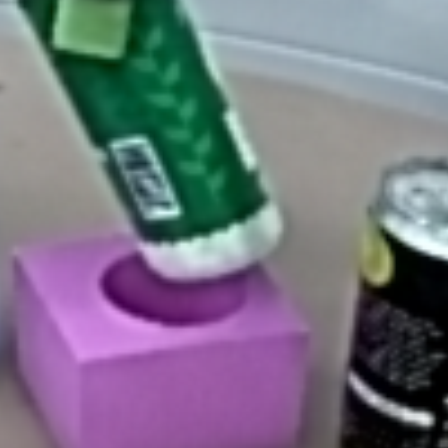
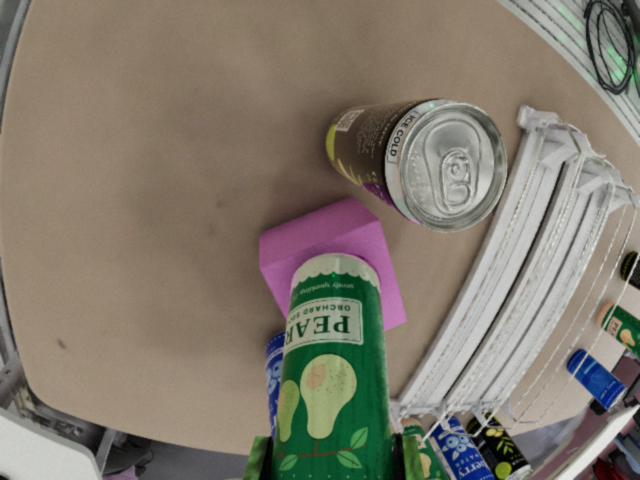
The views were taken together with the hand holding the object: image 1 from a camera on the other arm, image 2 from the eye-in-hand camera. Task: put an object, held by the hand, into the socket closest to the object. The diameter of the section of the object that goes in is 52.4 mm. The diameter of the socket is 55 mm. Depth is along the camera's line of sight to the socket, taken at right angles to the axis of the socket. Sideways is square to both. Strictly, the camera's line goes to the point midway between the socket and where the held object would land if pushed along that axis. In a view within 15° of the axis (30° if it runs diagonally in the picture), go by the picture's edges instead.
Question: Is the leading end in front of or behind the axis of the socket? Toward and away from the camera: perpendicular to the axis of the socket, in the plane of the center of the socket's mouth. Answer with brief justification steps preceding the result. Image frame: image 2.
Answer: Image 2: leading end at (335, 278), socket at (341, 291)
Image 1: leading end at (219, 254), socket at (174, 286)
Let g be the gap along the axis, d the offset away from image 2's camera, and s the offset to the right in image 2
s ≈ -0.2 mm
In image 2 it looks -8.5 mm out along the axis: 0.55 g + 0.84 d = -8.5
In image 1 it looks 14.3 mm out along the axis: 0.82 g - 0.24 d - 0.51 s = 14.3
Solving: g = 12.0 mm, d = -18.0 mm
Answer: In front

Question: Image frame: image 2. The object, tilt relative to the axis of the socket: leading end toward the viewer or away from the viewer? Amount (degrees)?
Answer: Toward, 17°

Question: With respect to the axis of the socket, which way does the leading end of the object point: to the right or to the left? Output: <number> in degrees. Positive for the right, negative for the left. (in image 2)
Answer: 20

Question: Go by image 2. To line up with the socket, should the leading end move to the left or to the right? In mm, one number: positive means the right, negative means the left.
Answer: 0.2
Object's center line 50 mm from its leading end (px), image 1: (169, 141)
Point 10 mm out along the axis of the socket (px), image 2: (345, 298)
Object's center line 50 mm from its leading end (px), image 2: (334, 352)
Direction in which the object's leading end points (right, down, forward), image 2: [0.04, -0.69, 0.72]
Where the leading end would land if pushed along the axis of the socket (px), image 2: (331, 269)
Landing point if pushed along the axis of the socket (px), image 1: (218, 278)
